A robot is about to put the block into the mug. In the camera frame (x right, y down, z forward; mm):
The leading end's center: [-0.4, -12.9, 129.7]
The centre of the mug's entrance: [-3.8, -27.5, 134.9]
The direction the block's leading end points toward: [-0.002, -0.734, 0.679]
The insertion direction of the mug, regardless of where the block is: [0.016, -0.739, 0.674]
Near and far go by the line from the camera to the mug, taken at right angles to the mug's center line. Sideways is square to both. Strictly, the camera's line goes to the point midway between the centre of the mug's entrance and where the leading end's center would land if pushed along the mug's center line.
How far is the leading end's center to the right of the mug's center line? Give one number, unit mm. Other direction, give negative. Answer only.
3.9

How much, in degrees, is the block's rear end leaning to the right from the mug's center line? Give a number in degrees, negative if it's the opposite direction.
1.0

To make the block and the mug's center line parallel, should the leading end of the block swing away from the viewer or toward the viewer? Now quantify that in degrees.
toward, 0.4 deg

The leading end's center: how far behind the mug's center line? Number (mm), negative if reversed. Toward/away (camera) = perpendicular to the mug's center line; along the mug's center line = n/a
5.9
